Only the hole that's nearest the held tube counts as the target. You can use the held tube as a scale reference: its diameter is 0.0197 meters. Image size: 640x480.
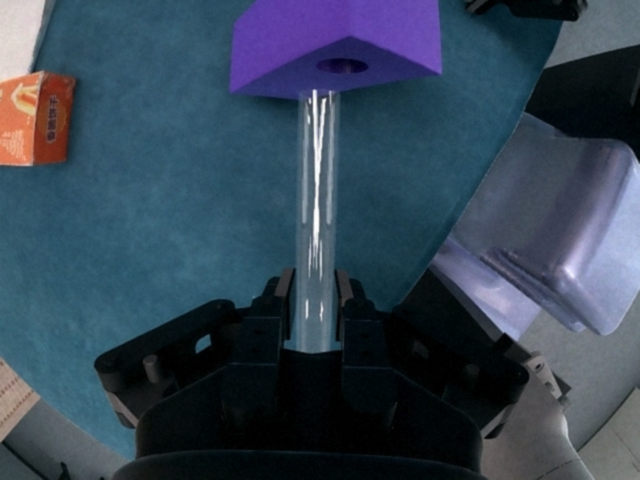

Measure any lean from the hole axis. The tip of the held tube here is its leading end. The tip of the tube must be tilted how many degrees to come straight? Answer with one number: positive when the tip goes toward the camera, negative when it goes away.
+2°
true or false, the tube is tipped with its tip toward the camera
false
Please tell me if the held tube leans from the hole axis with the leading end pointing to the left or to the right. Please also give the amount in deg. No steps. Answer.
0°
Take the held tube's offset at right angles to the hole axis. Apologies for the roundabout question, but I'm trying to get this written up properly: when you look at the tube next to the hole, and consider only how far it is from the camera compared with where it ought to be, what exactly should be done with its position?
Move it closer to the camera
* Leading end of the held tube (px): (319, 93)
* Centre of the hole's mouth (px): (342, 66)
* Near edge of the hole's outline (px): (343, 58)
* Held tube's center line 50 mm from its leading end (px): (316, 196)
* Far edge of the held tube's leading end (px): (320, 98)
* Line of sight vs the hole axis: 72°
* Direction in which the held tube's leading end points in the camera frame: [0.03, -0.97, -0.25]
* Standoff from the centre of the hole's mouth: 13.4 mm
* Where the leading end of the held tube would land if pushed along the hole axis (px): (320, 67)
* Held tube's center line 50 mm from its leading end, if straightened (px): (317, 195)
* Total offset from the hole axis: 10.6 mm
